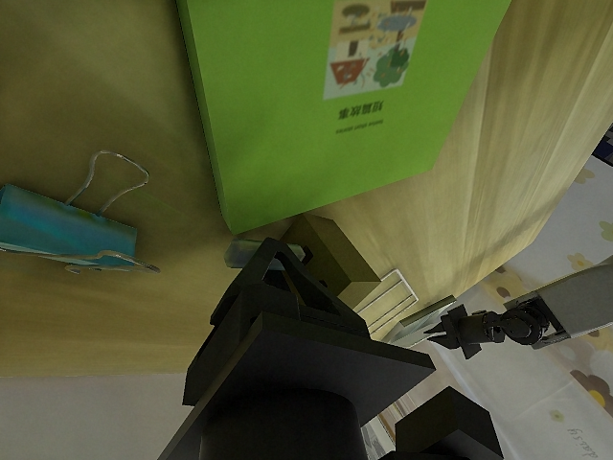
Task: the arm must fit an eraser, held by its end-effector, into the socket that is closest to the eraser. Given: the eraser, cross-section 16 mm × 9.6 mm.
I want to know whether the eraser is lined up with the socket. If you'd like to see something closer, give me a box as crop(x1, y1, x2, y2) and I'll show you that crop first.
crop(190, 160, 330, 300)
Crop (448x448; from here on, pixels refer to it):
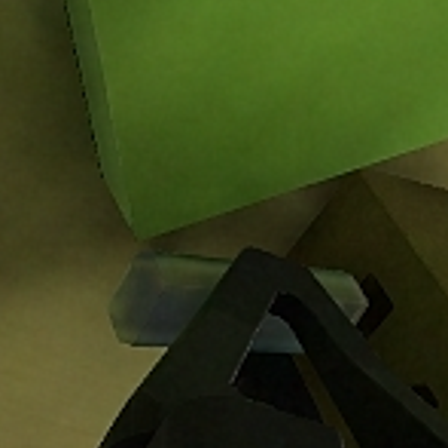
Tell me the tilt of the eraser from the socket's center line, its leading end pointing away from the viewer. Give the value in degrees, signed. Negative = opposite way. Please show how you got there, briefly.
If it were straight, the eraser would be seen about 42° from end-on
It's seen about 51° from end-on
Its tail end leans 51 - 42 = 9° away from the viewer, so its leading end points toward the viewer
Answer: -9
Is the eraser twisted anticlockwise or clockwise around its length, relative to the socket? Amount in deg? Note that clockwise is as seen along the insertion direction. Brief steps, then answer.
Across its leading end, its midline runs from (328, 338) to (363, 288)
Matched to the socket, that would run from (328, 338) to (363, 289)
So it's rolled about 2° anticlockwise
Answer: anticlockwise, 2°
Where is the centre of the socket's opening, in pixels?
(359, 315)
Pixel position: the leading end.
(345, 314)
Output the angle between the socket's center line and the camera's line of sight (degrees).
41°
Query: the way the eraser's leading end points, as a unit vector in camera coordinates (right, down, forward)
[0.76, 0.12, 0.64]
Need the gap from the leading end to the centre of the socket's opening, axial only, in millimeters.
2.8 mm
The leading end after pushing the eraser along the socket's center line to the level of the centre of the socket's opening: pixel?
(354, 314)
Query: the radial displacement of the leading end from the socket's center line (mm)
1.5 mm
